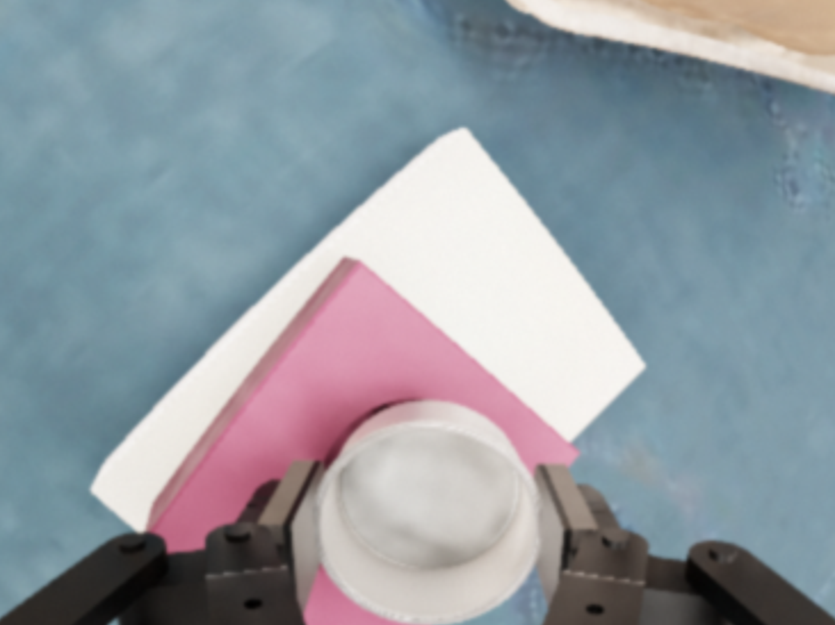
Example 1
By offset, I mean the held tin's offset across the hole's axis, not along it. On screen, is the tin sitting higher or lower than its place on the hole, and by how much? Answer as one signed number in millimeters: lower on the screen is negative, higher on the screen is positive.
+5 mm
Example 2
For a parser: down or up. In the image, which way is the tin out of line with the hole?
up
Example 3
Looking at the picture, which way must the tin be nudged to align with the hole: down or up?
Down
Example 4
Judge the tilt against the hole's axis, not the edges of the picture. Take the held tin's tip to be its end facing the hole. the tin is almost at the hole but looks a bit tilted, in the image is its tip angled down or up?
its tip is angled up.
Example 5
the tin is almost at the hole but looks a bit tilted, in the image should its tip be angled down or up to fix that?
its tip should be angled down.
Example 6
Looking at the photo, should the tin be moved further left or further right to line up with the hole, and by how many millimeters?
Further left, 1 mm
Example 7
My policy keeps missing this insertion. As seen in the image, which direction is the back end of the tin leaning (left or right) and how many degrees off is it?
Left, 16 degrees
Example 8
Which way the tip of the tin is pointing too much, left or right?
It points too much to the right.
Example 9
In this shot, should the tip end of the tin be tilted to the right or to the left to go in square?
It should be tilted to the left.
